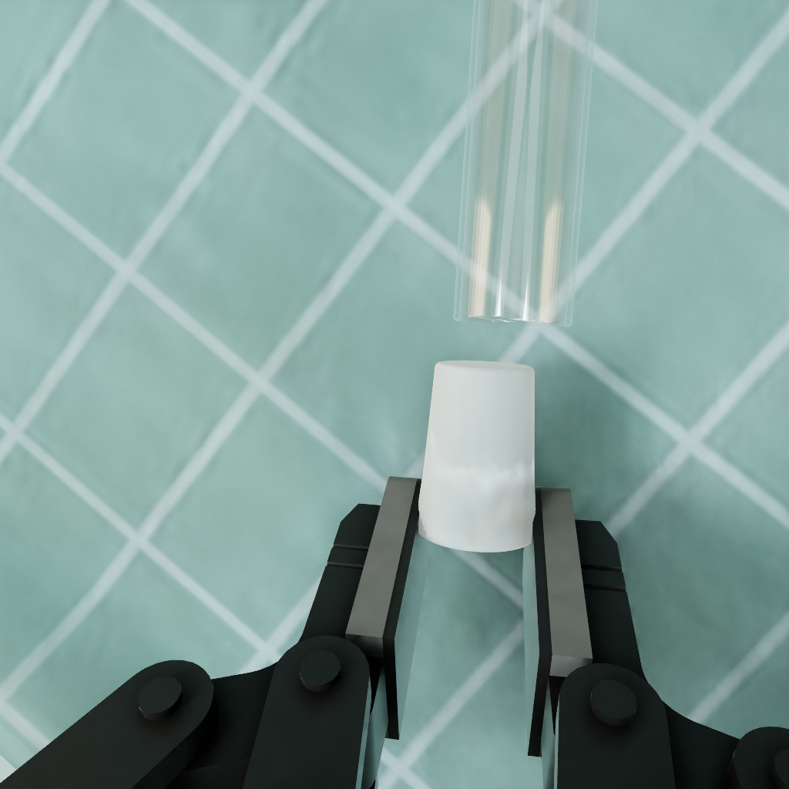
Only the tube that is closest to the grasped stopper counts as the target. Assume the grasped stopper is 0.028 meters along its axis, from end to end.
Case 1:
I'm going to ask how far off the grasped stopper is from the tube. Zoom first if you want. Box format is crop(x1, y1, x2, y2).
crop(360, 230, 720, 590)
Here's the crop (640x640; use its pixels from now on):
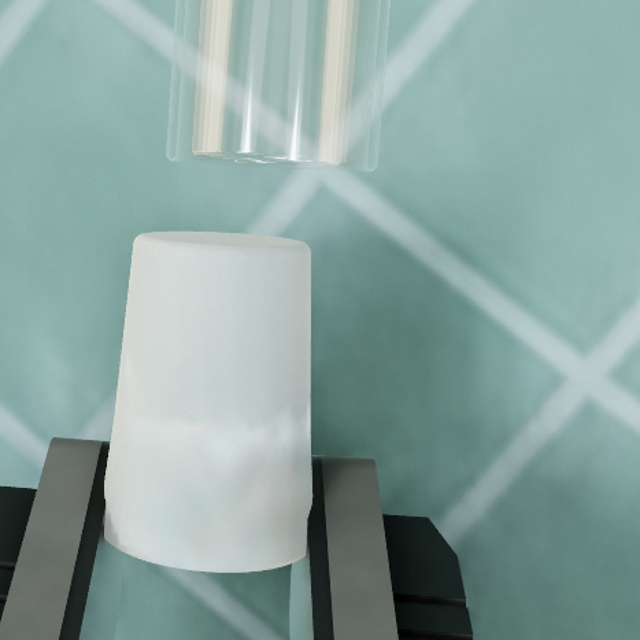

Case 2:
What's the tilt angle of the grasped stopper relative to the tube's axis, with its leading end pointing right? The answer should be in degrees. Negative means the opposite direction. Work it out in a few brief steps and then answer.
Leading end at (221, 238)
20 mm back along its center line: (209, 453)
If it were straight, that would be at (207, 455)
The difference has a component of 2.4 px right
At about 10.94 px/mm, that's 2.4 / 10.94 = 0.2 mm
Its rear end leans asin(0.2 / 20) = 1° that way, so its leading end points left
Answer: -1

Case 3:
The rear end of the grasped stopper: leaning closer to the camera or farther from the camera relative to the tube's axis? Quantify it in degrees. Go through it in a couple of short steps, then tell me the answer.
If it were straight, the grasped stopper would be seen about 92° from end-on
It's seen about 94° from end-on
Its rear end leans 94 - 92 = 2° farther from the camera, so its leading end points closer to the camera
Answer: 2 deg farther

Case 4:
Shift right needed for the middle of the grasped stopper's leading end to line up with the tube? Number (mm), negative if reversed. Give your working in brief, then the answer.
Leading end at (221, 238), tube at (269, 164)
Gap along the axis ≈ 7.0 mm
Pushed straight in, it lands at (227, 160)
Its miss has a component of 42.8 px left
Scale that way ≈ 10.91 px/mm
Offset = 42.8 / 10.91 = 3.9 mm
Answer: 3.9
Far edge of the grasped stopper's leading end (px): (223, 231)
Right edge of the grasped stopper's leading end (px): (311, 242)
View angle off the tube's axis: 89 deg
